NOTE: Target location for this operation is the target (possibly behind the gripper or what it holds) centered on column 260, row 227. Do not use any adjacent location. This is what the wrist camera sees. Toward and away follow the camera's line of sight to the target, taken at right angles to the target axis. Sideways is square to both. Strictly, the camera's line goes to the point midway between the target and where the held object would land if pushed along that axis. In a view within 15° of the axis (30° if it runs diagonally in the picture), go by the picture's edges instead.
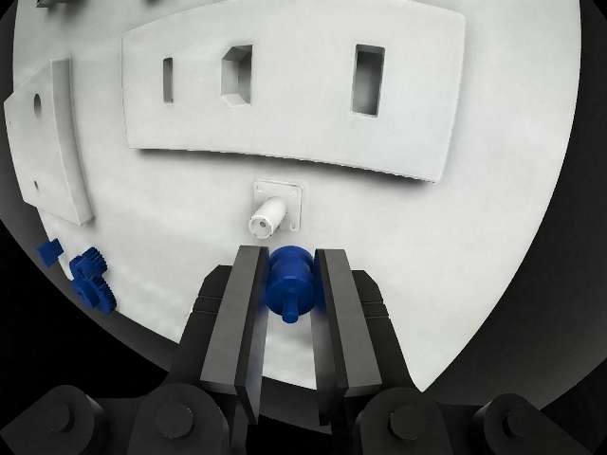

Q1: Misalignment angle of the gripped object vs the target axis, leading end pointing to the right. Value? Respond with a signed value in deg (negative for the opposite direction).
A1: -11

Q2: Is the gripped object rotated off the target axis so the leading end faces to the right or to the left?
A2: left

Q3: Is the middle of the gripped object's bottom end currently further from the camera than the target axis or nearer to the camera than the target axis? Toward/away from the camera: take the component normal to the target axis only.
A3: further

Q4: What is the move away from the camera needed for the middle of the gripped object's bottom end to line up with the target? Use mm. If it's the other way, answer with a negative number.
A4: -1

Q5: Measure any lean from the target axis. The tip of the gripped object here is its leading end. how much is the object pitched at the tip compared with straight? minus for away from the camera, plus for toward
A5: -13°

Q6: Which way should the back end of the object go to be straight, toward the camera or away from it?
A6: Away from the camera, by 13°.

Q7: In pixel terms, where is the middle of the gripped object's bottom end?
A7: (291, 266)

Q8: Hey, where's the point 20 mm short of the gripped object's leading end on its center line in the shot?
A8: (290, 313)

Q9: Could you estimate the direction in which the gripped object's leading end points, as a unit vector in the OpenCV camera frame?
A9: [-0.03, -0.40, 0.92]

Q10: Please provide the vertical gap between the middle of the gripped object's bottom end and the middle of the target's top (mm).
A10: 6 mm

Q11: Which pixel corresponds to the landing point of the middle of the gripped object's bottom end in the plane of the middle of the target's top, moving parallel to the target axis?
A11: (296, 254)
